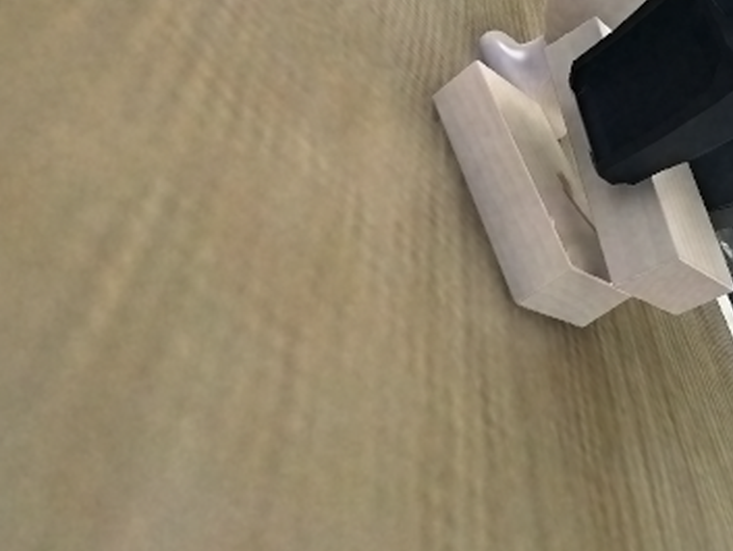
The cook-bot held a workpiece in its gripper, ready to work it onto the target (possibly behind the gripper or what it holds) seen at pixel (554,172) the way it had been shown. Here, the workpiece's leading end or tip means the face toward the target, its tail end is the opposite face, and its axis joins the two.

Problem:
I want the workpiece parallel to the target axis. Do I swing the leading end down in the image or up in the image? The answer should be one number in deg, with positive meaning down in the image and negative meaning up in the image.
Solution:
7
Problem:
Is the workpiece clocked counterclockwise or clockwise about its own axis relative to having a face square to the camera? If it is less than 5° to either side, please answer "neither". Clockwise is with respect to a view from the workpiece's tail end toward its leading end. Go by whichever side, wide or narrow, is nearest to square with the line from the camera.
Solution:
Clockwise
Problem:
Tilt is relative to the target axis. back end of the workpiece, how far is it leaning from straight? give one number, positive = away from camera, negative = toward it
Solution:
-6°
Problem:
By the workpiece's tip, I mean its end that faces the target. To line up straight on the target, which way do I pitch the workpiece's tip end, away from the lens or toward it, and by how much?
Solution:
Toward the lens, 6°
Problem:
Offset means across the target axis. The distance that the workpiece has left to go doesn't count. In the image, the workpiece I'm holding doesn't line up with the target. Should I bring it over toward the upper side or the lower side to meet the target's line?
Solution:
upper
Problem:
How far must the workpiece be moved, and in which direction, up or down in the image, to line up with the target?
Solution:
8.1 mm up
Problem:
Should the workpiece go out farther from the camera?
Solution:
Yes
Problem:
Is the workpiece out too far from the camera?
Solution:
No
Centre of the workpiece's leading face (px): [606, 179]
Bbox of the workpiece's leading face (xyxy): [541, 48, 675, 316]
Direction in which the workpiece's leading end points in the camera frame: [-0.79, 0.44, 0.43]
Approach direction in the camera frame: [-0.76, 0.56, 0.33]
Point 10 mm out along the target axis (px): [588, 148]
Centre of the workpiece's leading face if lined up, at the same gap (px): [589, 146]
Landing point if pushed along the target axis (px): [569, 205]
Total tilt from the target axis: 9°
